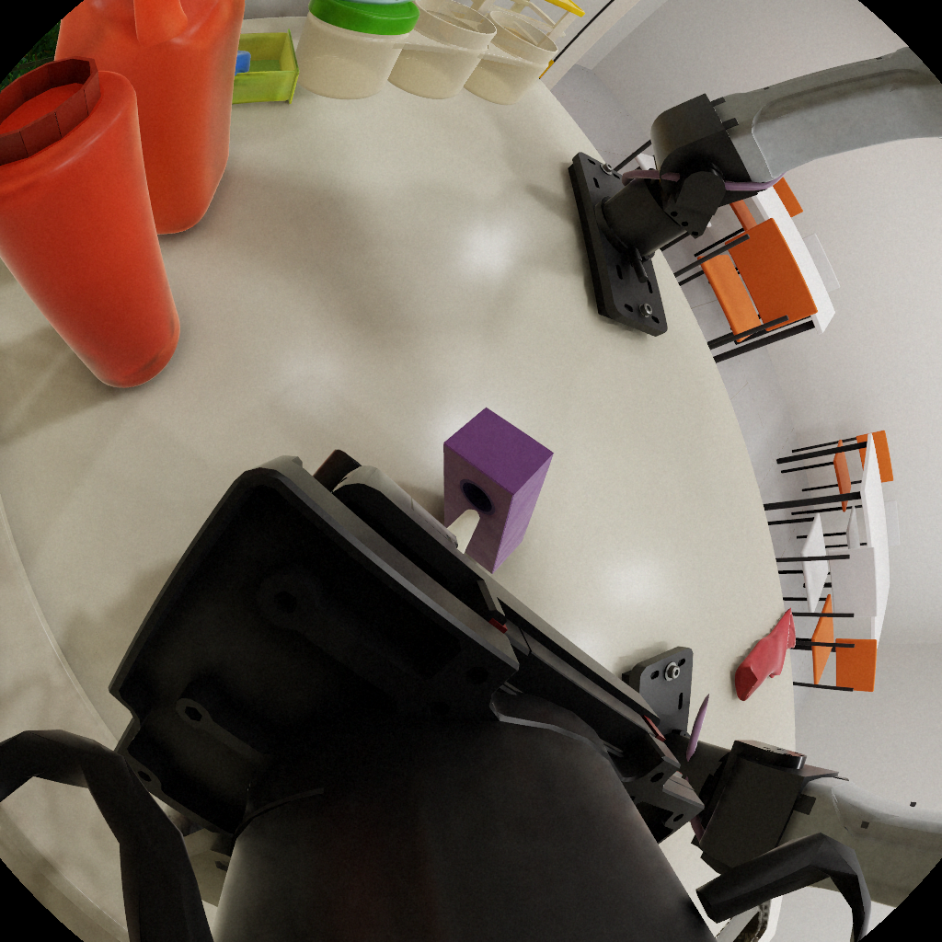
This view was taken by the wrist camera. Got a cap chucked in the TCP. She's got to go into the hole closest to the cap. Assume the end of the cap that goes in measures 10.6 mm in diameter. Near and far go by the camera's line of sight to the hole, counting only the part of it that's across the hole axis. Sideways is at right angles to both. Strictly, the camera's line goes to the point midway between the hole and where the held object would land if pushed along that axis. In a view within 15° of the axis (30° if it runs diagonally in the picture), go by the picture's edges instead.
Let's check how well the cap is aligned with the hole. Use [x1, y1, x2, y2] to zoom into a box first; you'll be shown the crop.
[420, 460, 520, 560]
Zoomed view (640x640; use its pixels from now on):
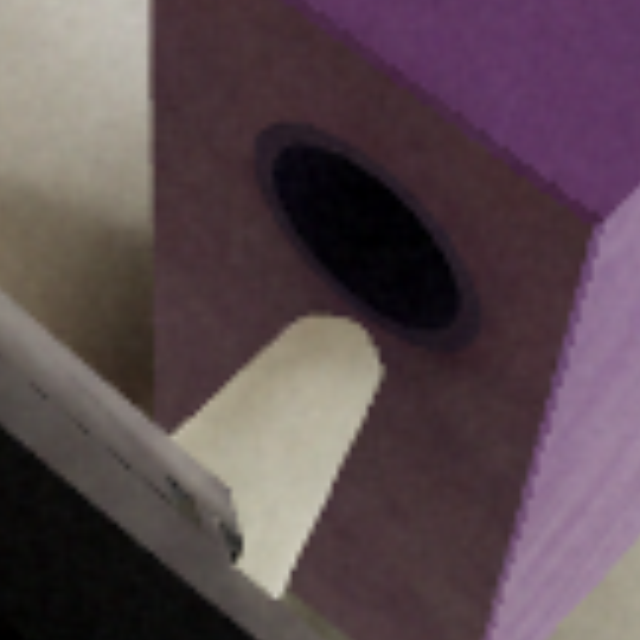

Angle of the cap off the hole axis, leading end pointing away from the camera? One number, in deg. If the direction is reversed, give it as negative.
16.8

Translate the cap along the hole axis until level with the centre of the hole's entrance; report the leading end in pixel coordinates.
(394, 290)

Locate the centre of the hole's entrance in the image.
(364, 239)

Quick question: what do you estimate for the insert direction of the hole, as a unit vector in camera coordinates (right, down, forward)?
[0.66, -0.61, 0.45]

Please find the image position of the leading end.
(348, 335)

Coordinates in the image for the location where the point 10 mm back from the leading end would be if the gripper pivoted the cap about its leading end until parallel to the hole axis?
(240, 441)

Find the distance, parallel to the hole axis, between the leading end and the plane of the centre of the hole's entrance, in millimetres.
4.3 mm

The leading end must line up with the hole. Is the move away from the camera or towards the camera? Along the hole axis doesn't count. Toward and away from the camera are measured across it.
Towards
